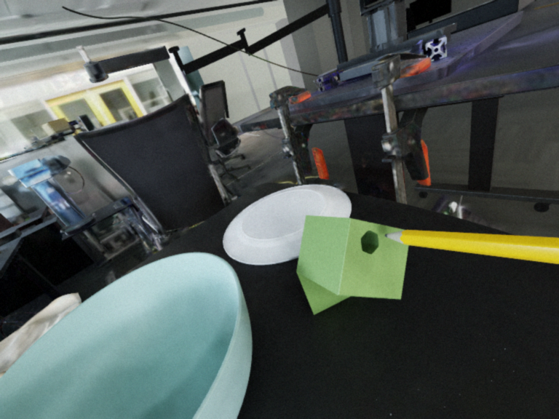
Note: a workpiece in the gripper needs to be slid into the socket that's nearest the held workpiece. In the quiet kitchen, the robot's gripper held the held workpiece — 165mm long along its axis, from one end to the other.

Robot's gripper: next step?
Swing the workpiece's back end 4° to the far side, pivoting on its leading end. Move the workpiece 5.3 mm toward the bottom of the picture and 6.4 mm to the near side. Then guide it straight in.
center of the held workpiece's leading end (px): (385, 235)
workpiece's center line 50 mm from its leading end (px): (485, 244)
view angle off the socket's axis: 43°
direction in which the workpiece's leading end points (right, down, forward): [-0.31, 0.04, 0.95]
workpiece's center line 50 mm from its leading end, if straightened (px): (490, 250)
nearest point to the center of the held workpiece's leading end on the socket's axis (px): (375, 243)
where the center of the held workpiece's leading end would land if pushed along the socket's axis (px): (379, 234)
